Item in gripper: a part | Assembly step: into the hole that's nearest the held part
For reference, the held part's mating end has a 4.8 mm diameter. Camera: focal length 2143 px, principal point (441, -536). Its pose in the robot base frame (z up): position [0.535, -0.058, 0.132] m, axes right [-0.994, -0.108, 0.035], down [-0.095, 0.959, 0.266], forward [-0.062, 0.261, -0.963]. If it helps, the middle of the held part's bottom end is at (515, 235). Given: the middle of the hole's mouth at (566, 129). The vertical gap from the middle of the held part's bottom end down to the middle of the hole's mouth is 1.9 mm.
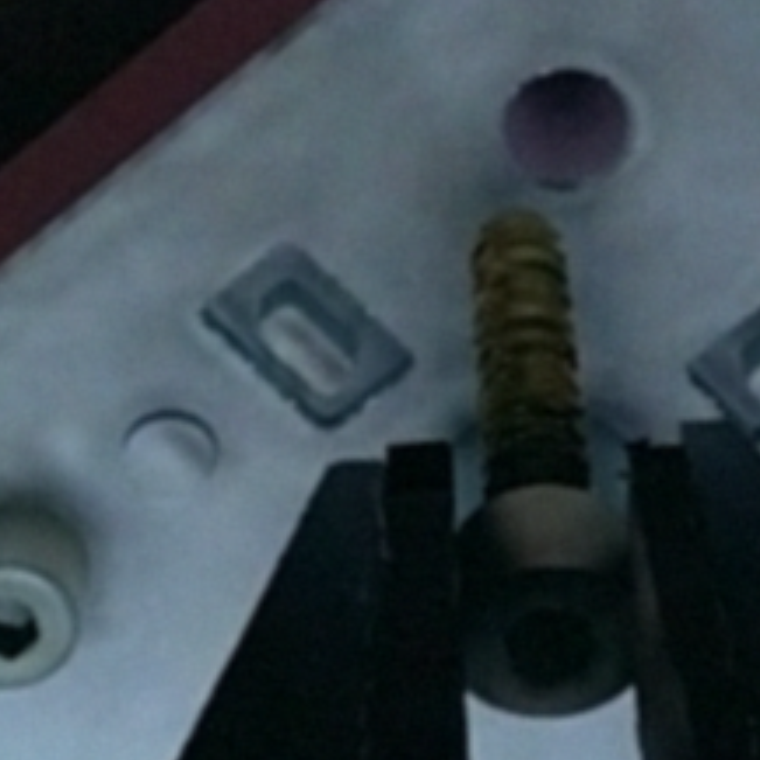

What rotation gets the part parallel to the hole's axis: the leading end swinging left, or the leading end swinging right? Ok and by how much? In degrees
left, 1°

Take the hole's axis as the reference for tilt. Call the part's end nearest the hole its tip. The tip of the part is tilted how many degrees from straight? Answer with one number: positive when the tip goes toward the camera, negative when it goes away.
+4°

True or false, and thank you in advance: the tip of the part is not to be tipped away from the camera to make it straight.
False

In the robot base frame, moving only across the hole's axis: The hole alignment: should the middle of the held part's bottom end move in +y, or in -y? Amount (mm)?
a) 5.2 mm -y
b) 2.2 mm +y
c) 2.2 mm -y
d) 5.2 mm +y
a

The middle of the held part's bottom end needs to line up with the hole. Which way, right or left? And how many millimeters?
right, 3.3 mm

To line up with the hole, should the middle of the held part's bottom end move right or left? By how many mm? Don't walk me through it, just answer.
right, 3.3 mm

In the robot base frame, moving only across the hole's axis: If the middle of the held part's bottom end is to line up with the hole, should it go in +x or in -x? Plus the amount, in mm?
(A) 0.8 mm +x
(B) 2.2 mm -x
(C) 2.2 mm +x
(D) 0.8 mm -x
B

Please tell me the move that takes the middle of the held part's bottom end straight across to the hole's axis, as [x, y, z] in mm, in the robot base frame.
[-2.2, -5.2, 0.0]

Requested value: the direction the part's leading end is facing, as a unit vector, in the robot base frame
[0.00, -0.07, -1.00]

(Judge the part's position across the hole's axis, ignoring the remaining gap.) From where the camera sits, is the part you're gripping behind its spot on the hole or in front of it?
Behind

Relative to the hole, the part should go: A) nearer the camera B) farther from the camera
A
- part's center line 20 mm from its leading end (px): (542, 554)
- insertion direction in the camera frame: [-0.03, -0.27, 0.96]
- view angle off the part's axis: 39°
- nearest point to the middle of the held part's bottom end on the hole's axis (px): (569, 150)
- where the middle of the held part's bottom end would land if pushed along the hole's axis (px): (512, 213)
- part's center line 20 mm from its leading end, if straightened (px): (547, 527)
